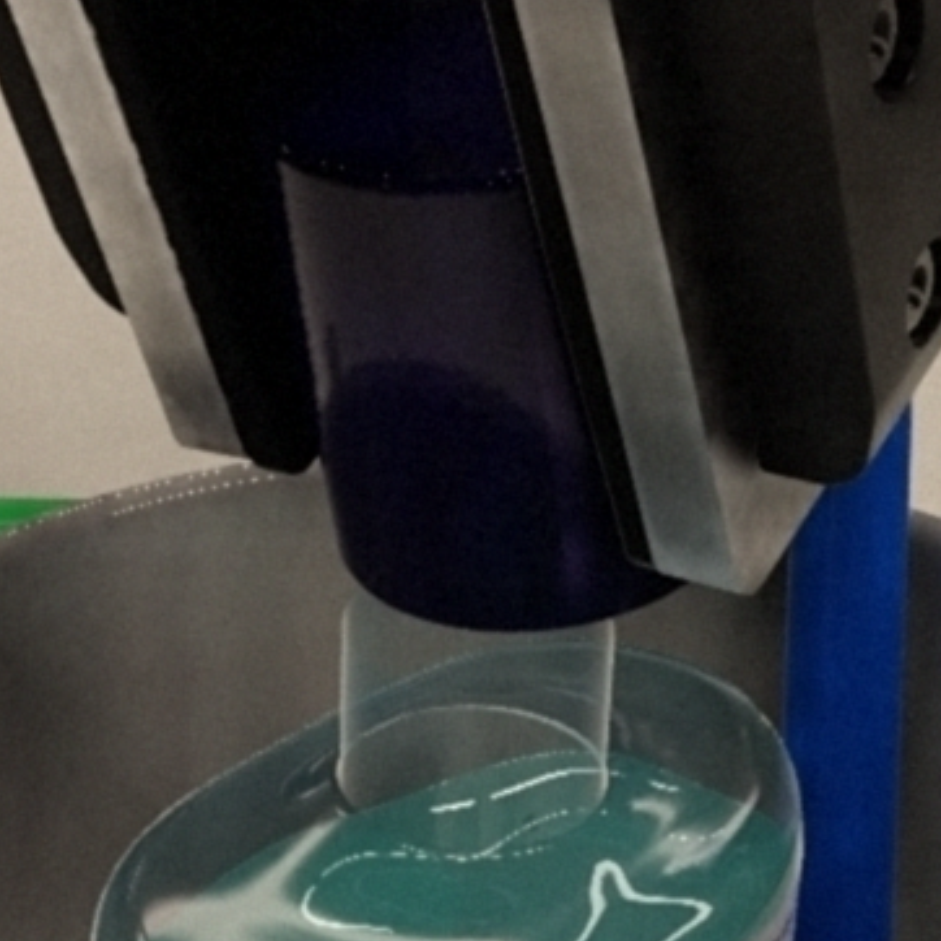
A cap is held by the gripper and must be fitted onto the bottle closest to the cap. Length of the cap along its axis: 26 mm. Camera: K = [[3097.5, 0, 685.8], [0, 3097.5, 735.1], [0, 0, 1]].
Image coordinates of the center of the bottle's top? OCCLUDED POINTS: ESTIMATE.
(468, 772)
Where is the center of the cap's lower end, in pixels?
(542, 511)
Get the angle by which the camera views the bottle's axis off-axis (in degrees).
58
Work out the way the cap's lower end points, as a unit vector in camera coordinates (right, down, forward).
[0.09, 0.78, 0.63]
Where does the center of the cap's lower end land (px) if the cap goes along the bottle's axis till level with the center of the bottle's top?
(527, 782)
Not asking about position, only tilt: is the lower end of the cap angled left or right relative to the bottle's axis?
Right
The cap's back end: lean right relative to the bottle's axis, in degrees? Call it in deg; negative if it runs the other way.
-9
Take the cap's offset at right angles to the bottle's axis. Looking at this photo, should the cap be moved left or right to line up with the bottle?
It should be moved left.
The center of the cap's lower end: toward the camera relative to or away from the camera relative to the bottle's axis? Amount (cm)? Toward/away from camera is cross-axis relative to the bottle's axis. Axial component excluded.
0.07 cm toward
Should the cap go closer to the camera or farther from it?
Farther
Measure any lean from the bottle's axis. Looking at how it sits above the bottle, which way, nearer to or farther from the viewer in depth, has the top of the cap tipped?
Toward the viewer
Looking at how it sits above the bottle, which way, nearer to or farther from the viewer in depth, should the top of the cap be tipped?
Away from the viewer
